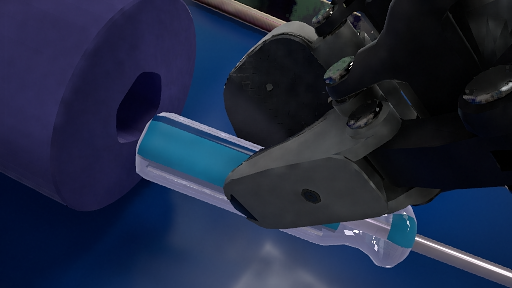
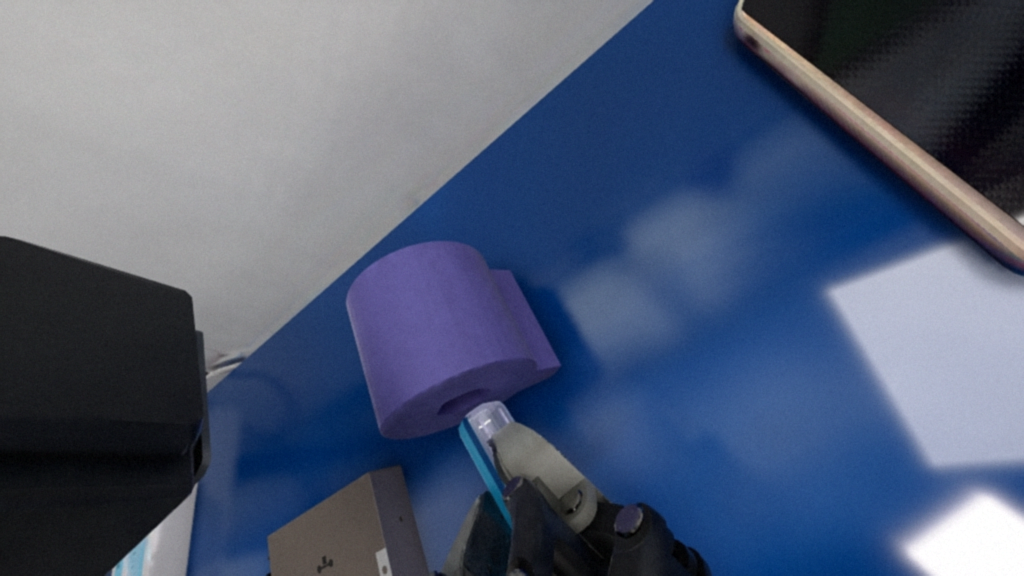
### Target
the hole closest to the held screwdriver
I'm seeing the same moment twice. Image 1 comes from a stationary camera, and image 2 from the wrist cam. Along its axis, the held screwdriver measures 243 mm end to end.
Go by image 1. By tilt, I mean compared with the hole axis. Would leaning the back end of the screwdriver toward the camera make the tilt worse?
No

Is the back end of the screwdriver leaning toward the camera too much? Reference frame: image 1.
No
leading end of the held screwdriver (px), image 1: [145, 140]
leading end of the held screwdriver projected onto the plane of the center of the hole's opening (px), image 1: [135, 135]
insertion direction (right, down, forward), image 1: [-0.90, -0.40, 0.15]
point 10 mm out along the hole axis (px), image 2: [472, 424]
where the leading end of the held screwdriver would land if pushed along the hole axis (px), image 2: [474, 403]
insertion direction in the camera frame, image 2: [-0.41, -0.79, 0.46]
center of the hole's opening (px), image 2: [464, 401]

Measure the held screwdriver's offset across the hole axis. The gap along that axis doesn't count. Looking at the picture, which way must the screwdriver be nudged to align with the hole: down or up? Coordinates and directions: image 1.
Up

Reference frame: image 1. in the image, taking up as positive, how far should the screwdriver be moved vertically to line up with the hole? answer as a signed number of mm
+9 mm
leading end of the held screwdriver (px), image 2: [477, 411]
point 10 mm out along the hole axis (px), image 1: [168, 120]
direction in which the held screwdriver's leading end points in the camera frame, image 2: [-0.54, -0.70, 0.46]
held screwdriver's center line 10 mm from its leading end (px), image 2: [488, 430]
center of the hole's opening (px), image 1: [140, 107]
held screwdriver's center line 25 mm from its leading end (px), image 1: [217, 167]

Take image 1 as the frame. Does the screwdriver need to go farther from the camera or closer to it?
Closer to the camera, by 5 mm.

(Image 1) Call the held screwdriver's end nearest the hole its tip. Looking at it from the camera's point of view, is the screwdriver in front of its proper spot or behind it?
behind

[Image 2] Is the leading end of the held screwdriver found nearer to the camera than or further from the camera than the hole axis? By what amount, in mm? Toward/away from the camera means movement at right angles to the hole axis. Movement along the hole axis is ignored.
9 mm further

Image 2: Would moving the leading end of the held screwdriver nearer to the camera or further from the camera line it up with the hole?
nearer

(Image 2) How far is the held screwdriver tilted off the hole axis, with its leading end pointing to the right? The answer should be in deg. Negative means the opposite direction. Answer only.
-8
